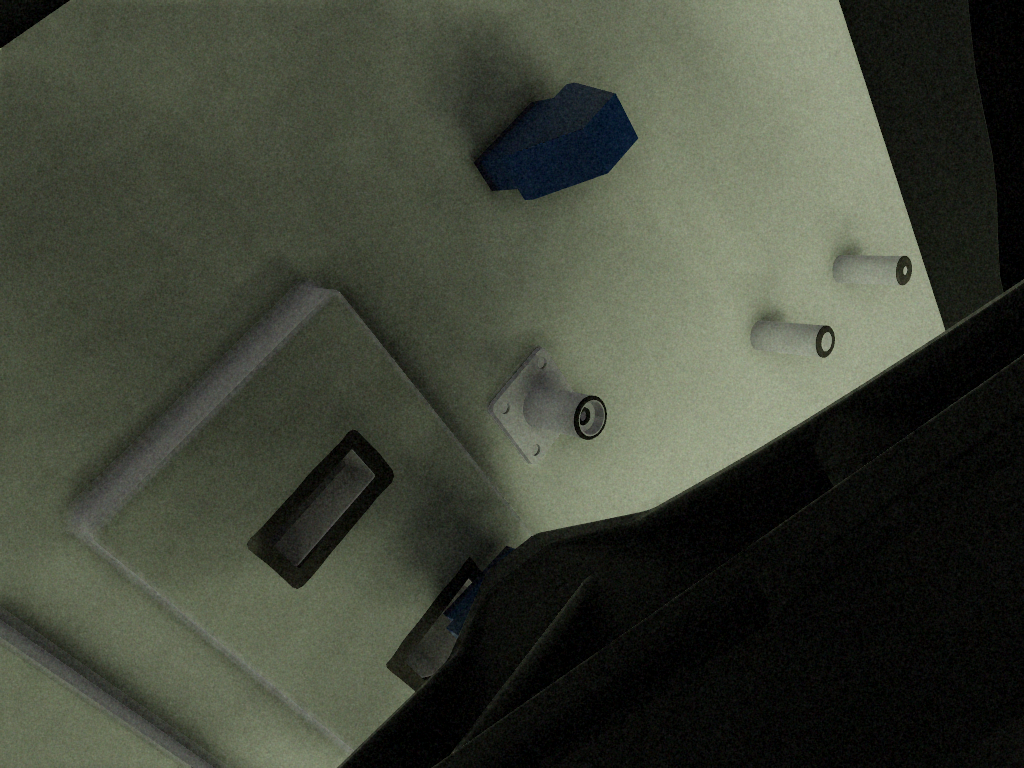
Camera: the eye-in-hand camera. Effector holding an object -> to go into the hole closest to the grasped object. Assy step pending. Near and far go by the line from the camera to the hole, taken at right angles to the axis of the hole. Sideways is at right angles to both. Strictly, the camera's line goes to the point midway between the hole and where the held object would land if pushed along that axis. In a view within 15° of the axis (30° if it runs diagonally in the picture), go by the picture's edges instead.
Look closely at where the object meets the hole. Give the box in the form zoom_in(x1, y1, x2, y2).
zoom_in(340, 330, 660, 650)
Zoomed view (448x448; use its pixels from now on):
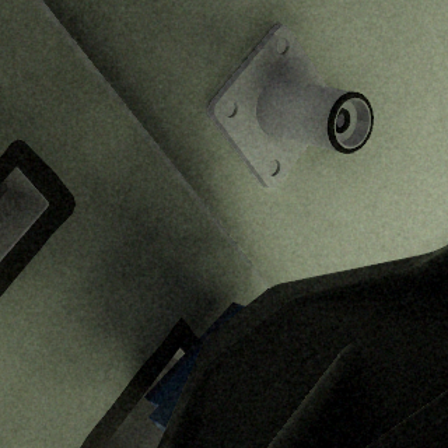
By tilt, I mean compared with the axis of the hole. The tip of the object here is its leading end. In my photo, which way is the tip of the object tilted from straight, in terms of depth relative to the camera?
Away from the camera
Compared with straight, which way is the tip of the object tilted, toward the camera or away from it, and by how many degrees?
Away from the camera, 19.3°
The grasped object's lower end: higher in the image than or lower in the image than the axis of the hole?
higher
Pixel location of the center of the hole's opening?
[157, 425]
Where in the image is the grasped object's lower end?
[209, 370]
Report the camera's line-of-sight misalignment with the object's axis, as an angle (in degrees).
24.1
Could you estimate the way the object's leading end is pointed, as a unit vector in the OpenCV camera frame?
[-0.39, 0.05, 0.92]
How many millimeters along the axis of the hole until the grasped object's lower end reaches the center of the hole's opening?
4.5 mm
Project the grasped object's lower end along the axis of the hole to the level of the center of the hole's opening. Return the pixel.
[188, 360]
